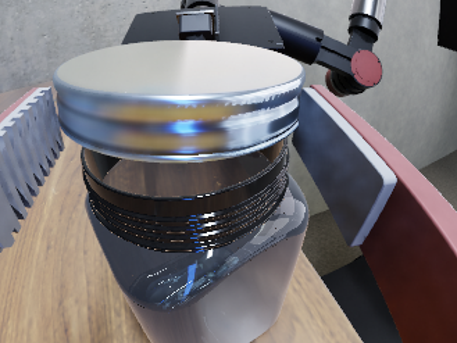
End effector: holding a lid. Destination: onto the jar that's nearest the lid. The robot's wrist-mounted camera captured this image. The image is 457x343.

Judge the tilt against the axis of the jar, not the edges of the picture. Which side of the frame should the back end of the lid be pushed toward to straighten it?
Left
